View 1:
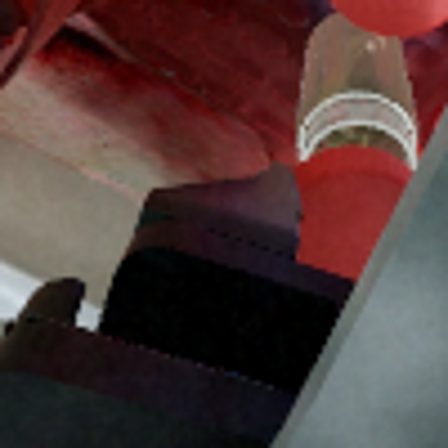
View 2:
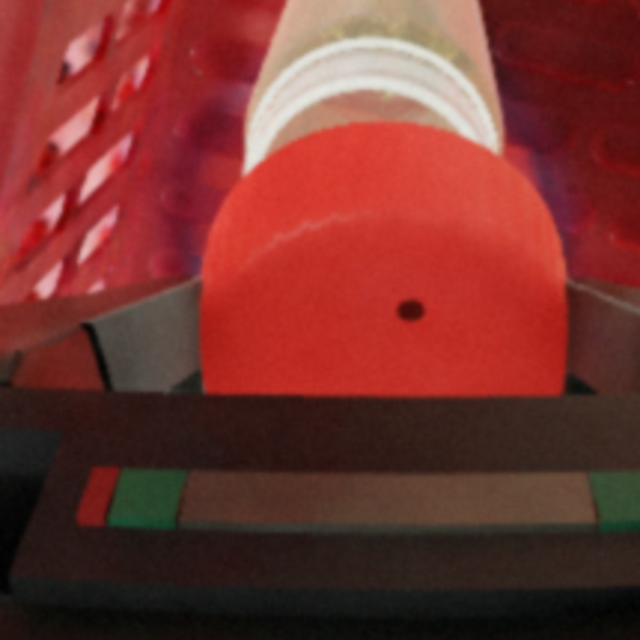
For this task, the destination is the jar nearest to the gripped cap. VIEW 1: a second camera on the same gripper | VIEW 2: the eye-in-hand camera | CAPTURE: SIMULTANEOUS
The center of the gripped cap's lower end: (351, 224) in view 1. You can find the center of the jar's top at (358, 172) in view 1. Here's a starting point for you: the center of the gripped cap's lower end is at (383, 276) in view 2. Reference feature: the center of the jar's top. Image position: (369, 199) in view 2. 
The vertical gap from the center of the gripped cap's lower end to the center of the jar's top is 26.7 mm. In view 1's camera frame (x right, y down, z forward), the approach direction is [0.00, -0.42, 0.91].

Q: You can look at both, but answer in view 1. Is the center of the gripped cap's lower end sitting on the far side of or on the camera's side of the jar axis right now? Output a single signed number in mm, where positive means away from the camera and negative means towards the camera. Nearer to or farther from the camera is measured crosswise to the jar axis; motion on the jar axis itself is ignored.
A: -0.7

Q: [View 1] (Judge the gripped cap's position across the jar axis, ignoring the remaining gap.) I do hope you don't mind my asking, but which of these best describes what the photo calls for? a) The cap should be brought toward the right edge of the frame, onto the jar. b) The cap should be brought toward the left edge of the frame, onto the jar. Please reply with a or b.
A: a

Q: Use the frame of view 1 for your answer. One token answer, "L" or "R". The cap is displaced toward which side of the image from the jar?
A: L

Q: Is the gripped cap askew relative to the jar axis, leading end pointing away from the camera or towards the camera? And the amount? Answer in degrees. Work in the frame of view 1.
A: 11.3° away

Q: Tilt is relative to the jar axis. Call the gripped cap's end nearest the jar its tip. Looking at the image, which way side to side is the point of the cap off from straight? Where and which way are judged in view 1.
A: Left

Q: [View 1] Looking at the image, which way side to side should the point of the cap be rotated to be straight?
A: Right
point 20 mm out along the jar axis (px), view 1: (360, 211)
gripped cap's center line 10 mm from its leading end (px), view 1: (354, 241)
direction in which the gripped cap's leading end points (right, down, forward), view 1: [-0.06, -0.23, 0.97]
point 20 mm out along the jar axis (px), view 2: (364, 257)
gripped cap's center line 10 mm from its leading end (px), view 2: (383, 328)
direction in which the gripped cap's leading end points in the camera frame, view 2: [0.04, -0.46, 0.89]
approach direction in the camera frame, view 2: [0.06, -0.27, 0.96]
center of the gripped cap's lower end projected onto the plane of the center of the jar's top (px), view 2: (387, 197)
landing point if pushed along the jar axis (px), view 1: (350, 170)

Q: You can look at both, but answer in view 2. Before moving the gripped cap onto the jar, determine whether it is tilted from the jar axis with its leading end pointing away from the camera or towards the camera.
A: towards

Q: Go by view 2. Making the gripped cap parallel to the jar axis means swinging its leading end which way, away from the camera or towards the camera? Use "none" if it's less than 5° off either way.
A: away
